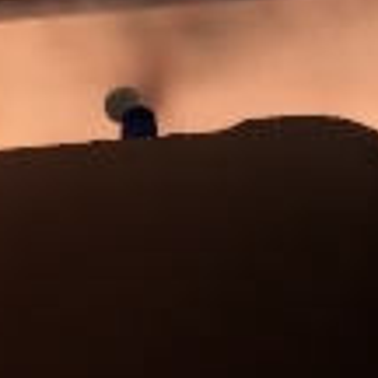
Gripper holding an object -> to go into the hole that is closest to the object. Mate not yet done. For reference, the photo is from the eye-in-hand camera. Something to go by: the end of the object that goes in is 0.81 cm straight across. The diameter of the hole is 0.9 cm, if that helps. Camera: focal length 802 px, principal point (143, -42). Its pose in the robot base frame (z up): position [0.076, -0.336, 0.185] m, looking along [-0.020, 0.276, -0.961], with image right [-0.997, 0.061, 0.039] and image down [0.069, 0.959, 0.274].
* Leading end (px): (138, 121)
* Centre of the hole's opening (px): (124, 105)
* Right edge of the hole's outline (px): (144, 104)
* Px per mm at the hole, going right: 4.4
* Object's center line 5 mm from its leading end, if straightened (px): (139, 131)
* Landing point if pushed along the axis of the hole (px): (138, 120)
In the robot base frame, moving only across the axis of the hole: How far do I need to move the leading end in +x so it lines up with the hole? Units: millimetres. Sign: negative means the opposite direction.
2.9
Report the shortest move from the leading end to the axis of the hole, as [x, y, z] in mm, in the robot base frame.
[2.9, -4.0, 0.0]
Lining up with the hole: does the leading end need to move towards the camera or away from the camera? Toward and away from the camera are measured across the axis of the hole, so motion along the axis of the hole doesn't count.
Towards
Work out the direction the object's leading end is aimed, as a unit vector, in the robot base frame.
[-0.01, 0.00, -1.00]
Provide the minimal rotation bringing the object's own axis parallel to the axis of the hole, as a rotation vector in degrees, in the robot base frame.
[0, -1, 0]
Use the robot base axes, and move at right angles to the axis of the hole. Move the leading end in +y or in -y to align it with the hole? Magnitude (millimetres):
-y, 4.0 mm
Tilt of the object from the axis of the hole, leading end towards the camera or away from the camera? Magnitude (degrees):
Can't tell exactly from this view: somewhere between 20° towards and 9° away. A closer look or another angle would help.
